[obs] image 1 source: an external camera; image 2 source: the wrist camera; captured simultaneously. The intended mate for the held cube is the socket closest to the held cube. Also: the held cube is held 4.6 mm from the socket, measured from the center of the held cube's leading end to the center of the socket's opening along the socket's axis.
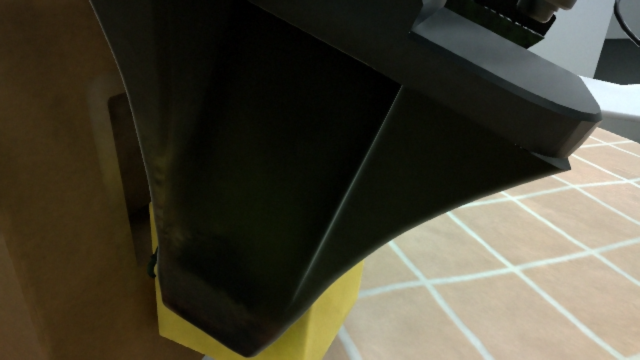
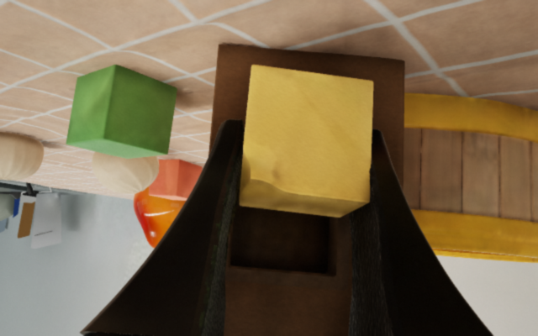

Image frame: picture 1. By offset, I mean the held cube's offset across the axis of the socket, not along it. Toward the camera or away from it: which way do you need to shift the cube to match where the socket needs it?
Toward
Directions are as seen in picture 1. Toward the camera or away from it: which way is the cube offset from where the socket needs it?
Away
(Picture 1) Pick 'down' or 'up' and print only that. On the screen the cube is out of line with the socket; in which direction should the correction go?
up
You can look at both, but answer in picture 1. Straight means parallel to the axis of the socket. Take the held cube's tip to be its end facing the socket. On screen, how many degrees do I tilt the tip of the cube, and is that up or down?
4°, down
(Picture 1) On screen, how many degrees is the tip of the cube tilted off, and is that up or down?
4°, up
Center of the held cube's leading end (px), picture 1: (204, 235)
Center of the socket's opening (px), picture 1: (183, 158)
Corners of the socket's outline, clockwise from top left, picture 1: (106, 98), (223, 58), (231, 195), (138, 271)
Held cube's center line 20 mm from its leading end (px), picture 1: (278, 263)
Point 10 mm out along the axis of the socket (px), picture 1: (221, 166)
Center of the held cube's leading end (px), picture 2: (293, 162)
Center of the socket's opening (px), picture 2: (285, 217)
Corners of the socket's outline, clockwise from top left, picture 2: (236, 160), (340, 167), (336, 276), (227, 270)
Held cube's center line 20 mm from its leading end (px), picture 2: (303, 145)
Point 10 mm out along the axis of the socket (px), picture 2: (287, 215)
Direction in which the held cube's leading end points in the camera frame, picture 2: [-0.08, 0.23, 0.97]
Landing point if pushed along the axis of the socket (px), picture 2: (292, 164)
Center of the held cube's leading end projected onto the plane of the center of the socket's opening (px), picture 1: (187, 231)
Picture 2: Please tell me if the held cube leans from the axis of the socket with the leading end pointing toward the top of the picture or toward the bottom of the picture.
Down
